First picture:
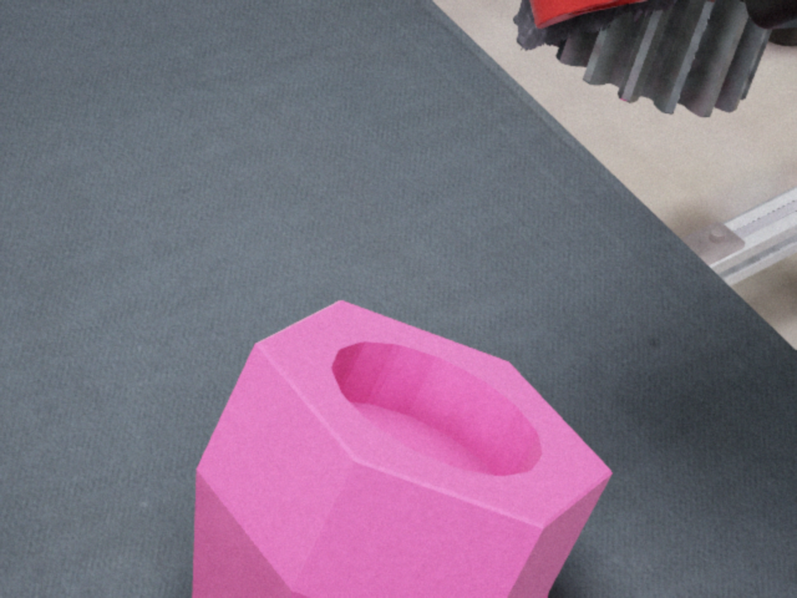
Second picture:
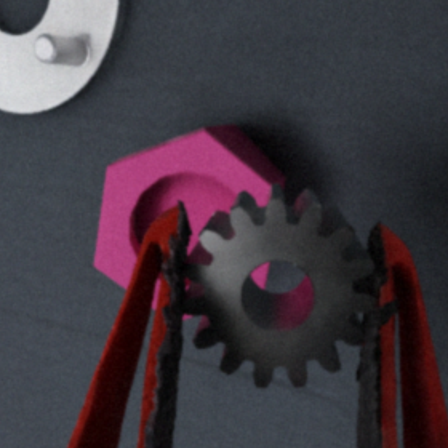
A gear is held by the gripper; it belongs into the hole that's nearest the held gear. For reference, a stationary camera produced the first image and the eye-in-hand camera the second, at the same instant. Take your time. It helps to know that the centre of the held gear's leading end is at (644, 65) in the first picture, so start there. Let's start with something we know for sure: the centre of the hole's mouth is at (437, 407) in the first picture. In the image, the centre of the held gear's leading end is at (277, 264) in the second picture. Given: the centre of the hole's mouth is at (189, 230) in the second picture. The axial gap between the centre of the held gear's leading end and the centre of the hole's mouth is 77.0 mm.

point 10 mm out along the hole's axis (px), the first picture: (458, 366)
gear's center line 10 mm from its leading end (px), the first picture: (661, 21)
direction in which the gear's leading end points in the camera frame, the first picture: [-0.28, 0.83, 0.48]
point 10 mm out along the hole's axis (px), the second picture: (188, 236)
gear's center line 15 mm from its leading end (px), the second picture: (277, 281)
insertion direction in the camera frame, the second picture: [-0.12, -0.17, 0.98]
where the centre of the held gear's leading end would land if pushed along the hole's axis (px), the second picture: (248, 208)
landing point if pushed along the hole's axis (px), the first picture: (485, 378)

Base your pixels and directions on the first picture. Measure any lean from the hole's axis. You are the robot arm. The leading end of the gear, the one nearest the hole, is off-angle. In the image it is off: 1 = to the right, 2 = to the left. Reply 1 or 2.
1

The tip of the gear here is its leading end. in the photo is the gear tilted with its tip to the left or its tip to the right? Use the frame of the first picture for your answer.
right

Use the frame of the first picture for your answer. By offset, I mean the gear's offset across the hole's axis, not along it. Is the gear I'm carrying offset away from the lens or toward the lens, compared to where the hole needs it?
It's offset away from the lens.

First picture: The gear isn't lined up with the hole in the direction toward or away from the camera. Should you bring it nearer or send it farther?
Nearer

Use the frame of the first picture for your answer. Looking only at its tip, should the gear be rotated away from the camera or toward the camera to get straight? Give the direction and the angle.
Toward the camera, 6°

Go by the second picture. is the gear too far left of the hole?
no

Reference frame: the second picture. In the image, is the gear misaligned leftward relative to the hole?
No
